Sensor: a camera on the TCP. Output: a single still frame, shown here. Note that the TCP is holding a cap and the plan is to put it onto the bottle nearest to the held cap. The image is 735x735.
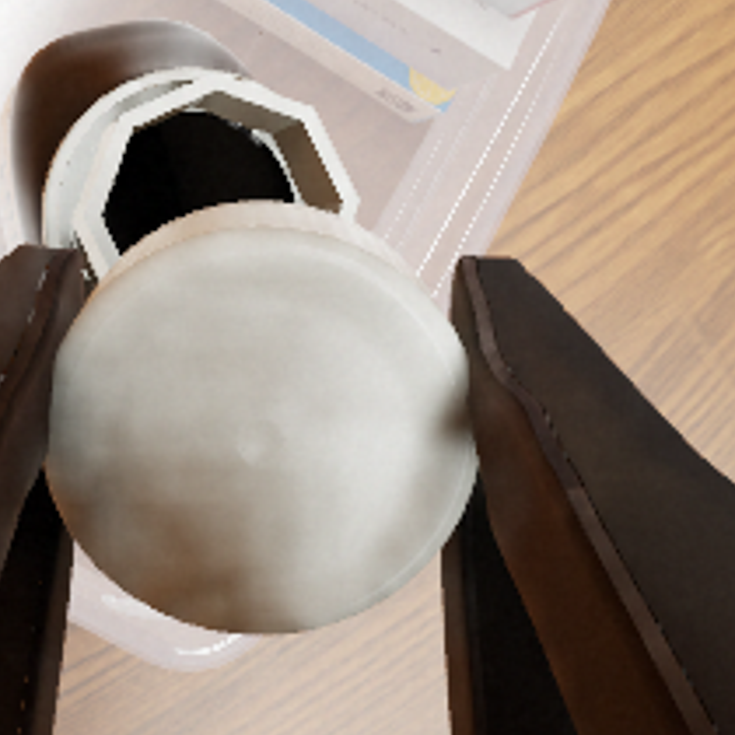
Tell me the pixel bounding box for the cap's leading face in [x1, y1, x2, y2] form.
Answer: [66, 200, 455, 567]
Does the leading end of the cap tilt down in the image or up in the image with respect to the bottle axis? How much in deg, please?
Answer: up, 8 degrees
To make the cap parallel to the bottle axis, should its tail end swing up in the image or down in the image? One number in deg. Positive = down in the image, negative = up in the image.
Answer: -8
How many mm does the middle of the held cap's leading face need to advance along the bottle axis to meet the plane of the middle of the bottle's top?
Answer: Unclear when looking along the axis: probably 5 to 17 mm. A look from the side would settle it.
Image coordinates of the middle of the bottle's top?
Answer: [224, 210]
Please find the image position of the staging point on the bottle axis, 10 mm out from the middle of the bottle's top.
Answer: [249, 204]
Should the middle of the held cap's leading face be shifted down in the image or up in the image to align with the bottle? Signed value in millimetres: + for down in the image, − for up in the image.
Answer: -14.8
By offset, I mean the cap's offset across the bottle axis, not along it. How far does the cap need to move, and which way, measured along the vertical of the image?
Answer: 14.8 mm toward the top
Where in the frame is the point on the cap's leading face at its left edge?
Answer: [66, 381]
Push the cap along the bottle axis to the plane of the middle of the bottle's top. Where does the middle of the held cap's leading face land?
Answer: [226, 377]
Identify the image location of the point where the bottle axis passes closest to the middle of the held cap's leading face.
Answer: [258, 201]
